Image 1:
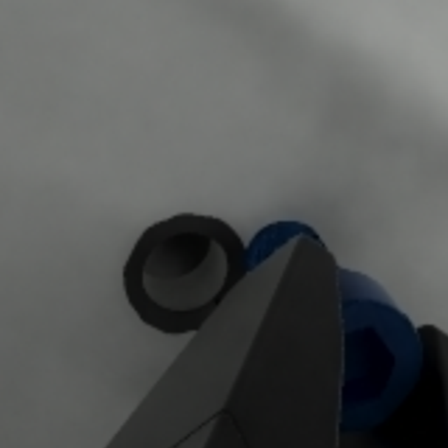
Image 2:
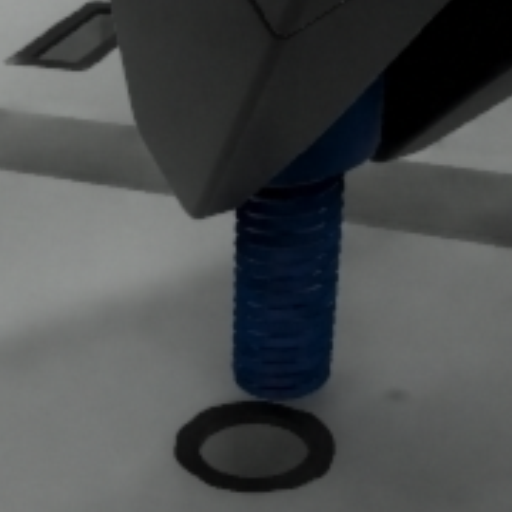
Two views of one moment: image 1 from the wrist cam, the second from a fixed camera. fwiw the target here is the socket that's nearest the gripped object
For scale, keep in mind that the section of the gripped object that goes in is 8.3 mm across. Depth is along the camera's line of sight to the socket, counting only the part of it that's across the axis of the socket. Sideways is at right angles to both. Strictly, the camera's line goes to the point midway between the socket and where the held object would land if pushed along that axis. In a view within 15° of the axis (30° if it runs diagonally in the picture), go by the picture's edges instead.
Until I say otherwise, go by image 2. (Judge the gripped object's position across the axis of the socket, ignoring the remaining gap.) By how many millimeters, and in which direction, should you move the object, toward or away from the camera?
10 mm toward the camera

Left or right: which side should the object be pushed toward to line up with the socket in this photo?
left

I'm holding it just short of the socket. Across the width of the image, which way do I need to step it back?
To the left.

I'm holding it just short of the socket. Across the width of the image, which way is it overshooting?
To the right.
